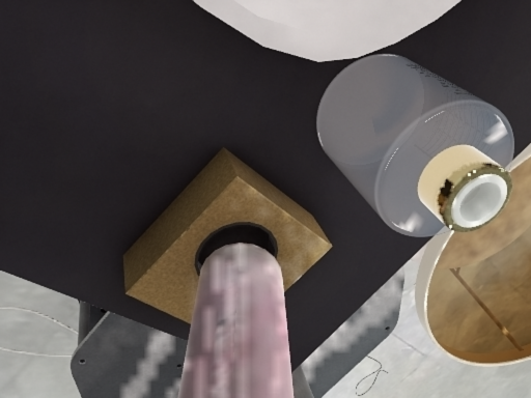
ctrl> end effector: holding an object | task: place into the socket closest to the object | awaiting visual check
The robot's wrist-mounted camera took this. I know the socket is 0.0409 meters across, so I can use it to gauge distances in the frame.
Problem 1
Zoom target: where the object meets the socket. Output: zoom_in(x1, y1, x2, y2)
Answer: zoom_in(100, 88, 410, 398)
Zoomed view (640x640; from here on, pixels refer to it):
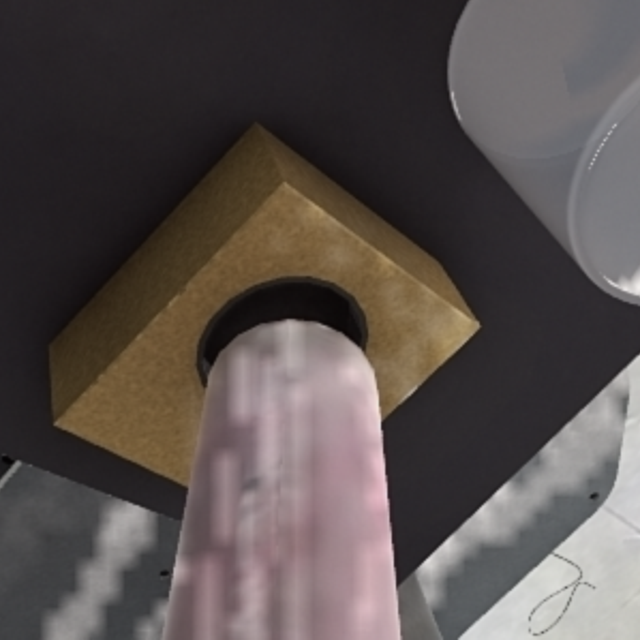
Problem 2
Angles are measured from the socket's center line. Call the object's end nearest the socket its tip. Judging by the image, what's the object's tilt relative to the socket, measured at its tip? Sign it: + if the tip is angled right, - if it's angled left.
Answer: 12°
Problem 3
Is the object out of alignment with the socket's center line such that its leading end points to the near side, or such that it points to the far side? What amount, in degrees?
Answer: Far side, 12°
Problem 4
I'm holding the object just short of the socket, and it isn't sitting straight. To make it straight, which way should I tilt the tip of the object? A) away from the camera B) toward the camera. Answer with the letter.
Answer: B
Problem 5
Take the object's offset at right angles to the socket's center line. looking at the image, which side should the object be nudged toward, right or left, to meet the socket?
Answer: right
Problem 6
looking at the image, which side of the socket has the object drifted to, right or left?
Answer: left
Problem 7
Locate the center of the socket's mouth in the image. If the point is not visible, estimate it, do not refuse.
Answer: [284, 349]
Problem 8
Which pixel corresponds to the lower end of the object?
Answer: [292, 394]
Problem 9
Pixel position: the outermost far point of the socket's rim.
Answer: [304, 405]
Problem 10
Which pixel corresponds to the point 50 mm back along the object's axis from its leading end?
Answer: [286, 537]
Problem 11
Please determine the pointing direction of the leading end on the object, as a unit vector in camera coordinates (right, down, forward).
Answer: [-0.02, -0.40, 0.92]
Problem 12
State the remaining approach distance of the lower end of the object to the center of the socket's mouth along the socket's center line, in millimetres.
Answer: 17 mm
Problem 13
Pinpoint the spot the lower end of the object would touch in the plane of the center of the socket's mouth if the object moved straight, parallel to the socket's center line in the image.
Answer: [276, 349]
